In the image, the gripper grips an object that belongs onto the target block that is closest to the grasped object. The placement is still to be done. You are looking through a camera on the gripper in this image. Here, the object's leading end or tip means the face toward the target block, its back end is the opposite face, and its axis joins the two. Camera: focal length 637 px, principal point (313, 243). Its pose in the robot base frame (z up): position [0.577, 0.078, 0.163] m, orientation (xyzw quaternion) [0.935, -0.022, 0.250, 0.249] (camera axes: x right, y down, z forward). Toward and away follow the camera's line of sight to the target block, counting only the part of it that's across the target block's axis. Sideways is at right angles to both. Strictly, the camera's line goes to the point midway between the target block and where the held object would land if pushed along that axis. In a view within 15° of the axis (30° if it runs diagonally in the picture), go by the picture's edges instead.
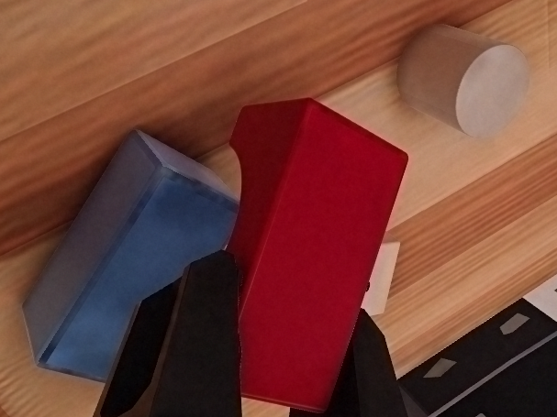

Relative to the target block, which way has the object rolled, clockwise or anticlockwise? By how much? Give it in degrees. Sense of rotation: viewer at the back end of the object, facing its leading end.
Anticlockwise, 5°

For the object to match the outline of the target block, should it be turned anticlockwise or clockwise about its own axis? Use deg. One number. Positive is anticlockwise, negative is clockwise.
-5

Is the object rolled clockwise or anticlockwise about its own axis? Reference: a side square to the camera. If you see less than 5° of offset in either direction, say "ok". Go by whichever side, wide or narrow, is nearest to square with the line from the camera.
Clockwise

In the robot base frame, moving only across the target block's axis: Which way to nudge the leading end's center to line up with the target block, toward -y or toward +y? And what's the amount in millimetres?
-y, 15 mm

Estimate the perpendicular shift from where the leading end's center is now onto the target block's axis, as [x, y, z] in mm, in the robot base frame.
[-22.1, -14.6, 0.0]

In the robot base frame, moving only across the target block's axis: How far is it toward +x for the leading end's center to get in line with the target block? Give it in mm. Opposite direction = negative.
-22

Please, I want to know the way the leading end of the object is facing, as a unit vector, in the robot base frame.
[-0.11, -0.34, -0.94]

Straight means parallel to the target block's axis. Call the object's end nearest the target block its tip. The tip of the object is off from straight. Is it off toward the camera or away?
away

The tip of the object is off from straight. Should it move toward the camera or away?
toward

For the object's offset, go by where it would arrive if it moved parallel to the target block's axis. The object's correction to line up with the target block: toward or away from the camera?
Away

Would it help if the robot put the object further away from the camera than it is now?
Yes

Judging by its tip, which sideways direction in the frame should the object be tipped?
Right

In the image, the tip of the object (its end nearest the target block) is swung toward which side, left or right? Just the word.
left

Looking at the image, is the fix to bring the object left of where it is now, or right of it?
The fix is to bring it left.

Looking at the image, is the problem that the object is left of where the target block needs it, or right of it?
It's right of it.

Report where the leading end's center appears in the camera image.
(248, 245)

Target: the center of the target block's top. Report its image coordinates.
(145, 288)

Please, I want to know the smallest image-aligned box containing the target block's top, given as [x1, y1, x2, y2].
[33, 165, 251, 392]

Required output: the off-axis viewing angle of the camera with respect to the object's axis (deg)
30°

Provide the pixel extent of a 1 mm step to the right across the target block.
4.1

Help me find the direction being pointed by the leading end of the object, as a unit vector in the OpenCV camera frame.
[-0.57, -0.11, 0.81]

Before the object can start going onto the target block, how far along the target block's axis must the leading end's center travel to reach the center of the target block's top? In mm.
12 mm

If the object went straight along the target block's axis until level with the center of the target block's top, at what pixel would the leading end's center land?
(229, 223)

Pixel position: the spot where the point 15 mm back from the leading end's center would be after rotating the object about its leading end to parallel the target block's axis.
(276, 276)

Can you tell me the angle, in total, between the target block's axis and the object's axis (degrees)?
21°
